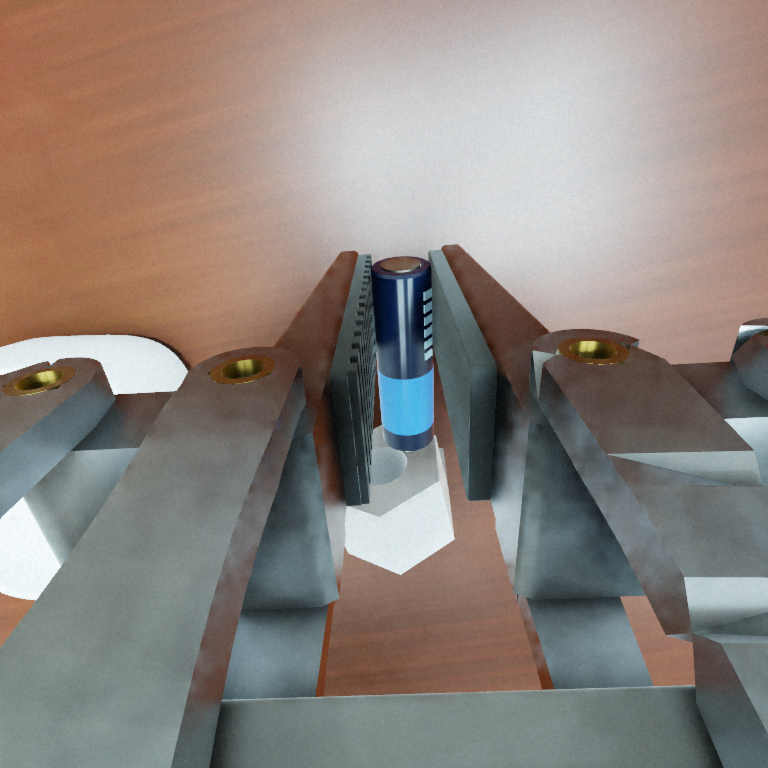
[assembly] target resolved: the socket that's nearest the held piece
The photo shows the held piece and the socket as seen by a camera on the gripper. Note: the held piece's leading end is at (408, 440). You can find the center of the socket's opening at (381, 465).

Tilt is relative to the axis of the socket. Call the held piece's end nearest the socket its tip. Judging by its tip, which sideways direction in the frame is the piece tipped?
Left
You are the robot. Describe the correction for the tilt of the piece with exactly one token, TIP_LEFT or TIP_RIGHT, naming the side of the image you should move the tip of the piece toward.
TIP_RIGHT
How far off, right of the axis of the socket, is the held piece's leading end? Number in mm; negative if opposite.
9.5
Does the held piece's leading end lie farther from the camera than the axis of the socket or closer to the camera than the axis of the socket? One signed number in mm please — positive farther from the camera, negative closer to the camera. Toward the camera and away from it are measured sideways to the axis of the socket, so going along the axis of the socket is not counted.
-2.1
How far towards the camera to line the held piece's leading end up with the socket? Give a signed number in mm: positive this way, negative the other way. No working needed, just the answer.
-2.1
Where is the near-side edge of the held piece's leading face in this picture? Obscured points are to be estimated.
(414, 455)
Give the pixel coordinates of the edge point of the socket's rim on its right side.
(406, 457)
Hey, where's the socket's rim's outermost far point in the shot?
(377, 448)
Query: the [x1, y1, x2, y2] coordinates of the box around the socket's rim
[356, 447, 407, 485]
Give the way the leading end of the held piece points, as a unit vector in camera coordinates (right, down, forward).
[0.06, 0.84, 0.54]
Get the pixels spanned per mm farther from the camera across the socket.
2.4
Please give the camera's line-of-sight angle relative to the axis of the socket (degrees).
47.2
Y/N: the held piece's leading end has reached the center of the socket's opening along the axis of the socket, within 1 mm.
No
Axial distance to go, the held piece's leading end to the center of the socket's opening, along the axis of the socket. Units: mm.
7.9 mm
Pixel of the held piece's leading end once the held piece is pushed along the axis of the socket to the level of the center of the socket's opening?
(414, 460)
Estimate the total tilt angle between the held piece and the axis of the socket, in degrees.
10.1
